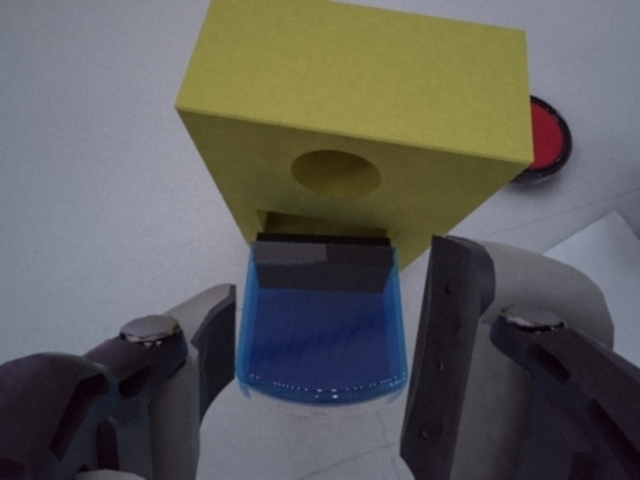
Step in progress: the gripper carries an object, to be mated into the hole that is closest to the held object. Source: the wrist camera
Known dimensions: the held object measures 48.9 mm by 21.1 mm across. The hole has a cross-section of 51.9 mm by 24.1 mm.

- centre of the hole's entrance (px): [325, 231]
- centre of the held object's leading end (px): [322, 249]
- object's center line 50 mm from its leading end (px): [320, 390]
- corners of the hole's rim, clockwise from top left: [255, 208], [400, 231], [384, 250], [263, 231]
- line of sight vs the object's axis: 50°
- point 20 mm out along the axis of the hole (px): [317, 282]
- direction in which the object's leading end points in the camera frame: [0.02, -0.74, 0.67]
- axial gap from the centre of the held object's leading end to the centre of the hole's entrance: 8.3 mm
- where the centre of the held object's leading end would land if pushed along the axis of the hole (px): [325, 228]
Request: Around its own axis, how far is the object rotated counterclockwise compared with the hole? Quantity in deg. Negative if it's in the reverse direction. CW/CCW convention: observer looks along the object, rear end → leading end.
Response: 2
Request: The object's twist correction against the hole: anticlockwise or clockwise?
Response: The twist correction is clockwise.
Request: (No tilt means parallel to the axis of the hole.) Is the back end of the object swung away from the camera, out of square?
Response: No
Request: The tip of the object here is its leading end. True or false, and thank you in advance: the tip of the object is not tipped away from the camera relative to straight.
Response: False
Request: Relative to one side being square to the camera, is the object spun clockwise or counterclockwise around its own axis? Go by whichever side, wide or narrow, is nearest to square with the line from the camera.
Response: clockwise
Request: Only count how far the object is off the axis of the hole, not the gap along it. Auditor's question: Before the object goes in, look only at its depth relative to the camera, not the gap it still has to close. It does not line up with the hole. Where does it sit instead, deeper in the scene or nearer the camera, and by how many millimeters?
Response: Nearer the camera, 3.2 mm
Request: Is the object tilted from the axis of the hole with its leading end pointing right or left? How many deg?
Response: left, 6°
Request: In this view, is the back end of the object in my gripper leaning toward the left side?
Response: No
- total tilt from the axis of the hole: 24°
